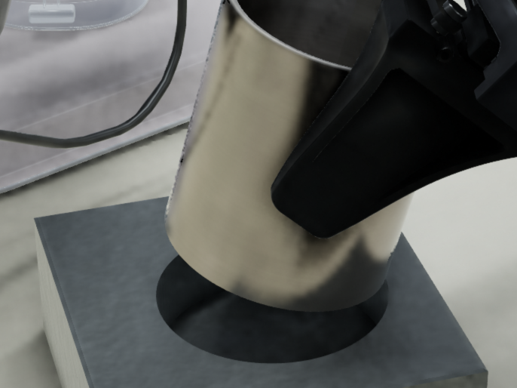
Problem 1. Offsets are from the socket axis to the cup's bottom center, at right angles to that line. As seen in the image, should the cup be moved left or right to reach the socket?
Left

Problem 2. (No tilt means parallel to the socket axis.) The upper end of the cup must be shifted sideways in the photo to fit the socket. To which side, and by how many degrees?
Left, 15°

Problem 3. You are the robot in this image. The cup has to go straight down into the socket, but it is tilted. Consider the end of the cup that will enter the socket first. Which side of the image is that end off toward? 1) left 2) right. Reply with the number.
1

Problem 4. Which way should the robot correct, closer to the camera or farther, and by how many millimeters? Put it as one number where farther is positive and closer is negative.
-6.5 mm

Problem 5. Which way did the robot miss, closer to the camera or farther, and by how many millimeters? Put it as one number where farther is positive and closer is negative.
+6.5 mm

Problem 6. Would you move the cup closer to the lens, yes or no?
Yes
